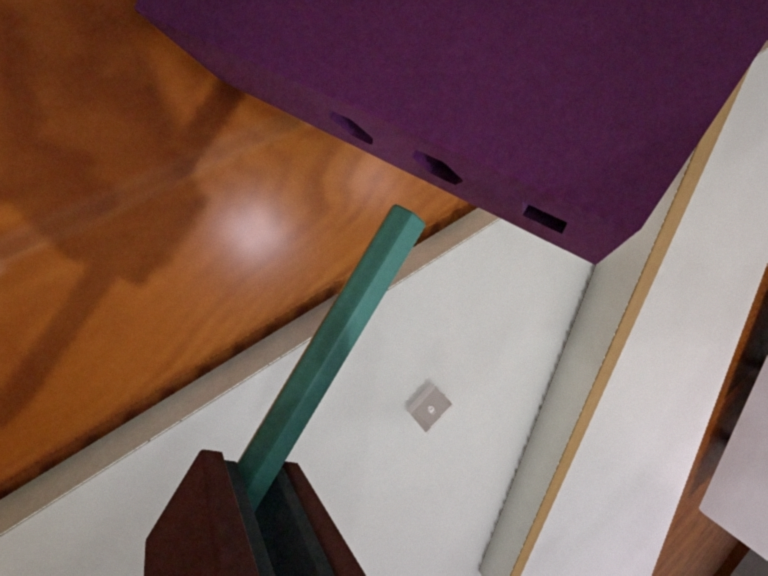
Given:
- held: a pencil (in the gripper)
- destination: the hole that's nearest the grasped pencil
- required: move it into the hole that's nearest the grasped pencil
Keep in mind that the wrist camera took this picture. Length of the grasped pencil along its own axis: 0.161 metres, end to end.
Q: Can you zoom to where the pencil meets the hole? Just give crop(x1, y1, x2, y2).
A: crop(290, 70, 550, 330)
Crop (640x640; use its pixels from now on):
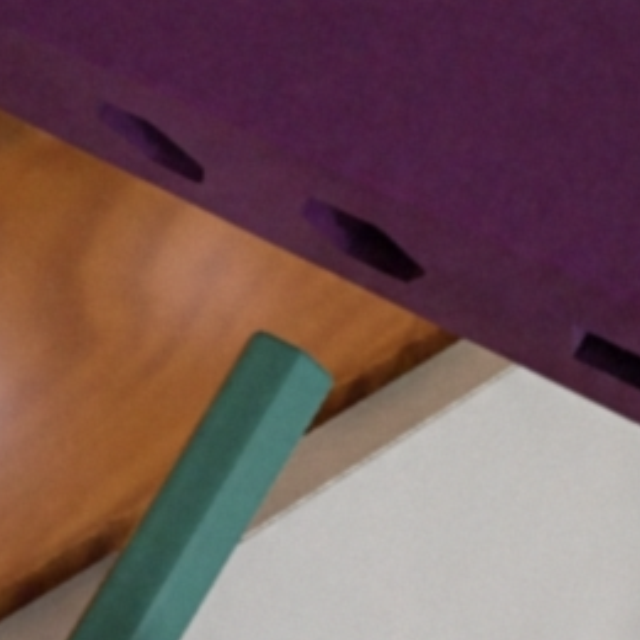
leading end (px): (292, 356)
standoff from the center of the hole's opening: 12 mm
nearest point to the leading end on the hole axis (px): (291, 360)
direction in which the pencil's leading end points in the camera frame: [0.51, -0.86, 0.03]
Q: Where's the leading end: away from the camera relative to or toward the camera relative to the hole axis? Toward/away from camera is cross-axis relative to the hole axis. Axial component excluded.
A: toward
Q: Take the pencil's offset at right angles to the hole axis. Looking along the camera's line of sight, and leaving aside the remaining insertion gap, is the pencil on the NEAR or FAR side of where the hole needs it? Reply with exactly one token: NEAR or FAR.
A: NEAR
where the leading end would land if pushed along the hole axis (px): (364, 233)
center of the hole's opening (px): (361, 242)
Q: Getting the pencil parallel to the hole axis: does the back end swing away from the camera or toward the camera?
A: away
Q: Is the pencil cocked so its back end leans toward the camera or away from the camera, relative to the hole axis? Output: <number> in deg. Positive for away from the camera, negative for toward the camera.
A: -8
